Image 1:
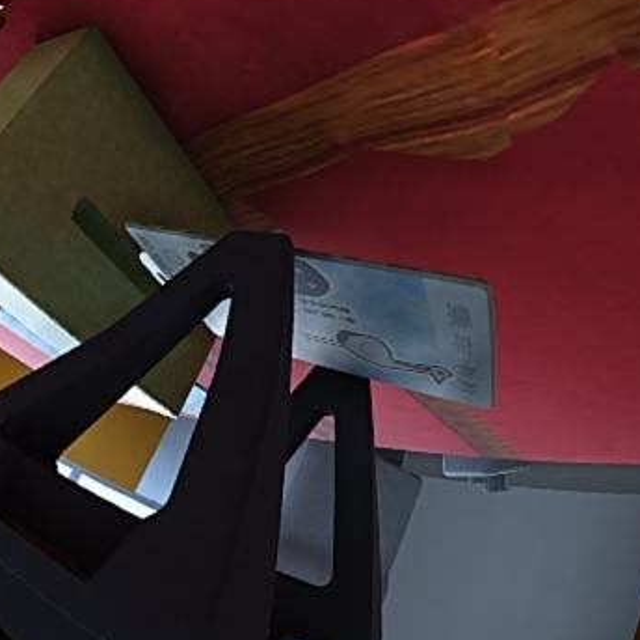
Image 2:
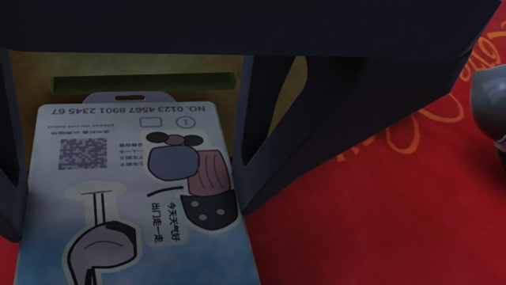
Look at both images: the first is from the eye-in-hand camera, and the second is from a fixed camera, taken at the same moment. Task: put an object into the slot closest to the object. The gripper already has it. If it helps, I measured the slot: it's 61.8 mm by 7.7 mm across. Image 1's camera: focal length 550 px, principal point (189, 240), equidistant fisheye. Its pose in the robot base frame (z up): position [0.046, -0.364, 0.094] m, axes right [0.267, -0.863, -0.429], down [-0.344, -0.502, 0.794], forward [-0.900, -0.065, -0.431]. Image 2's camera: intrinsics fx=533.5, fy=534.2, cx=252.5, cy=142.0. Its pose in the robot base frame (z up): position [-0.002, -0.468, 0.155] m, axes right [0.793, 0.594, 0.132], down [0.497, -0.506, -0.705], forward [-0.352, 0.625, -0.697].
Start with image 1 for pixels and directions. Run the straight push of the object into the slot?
Not yet. Tilt the object's tail end 4° toward the top of the picture, pivoting on its leading end. Move the object 6 mm toward the viewer. Then guide it straight in.
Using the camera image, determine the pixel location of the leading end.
(158, 279)
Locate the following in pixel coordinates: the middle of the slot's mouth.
(140, 274)
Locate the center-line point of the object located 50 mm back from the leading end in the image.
(306, 315)
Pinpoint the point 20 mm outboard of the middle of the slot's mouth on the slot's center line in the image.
(194, 282)
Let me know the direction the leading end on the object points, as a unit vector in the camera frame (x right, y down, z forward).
[-0.74, -0.13, 0.66]
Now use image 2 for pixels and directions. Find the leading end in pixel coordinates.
(129, 92)
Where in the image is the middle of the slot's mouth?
(147, 83)
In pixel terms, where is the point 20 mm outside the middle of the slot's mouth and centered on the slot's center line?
(152, 124)
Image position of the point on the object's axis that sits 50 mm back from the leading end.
(136, 202)
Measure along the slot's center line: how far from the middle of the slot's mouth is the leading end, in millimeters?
1 mm
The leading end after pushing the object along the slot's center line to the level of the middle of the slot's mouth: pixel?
(129, 90)
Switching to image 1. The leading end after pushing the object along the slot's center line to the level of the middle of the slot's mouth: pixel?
(155, 278)
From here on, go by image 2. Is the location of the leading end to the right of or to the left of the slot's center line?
left
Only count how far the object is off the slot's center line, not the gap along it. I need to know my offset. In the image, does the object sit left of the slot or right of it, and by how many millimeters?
Left of it, 6 mm
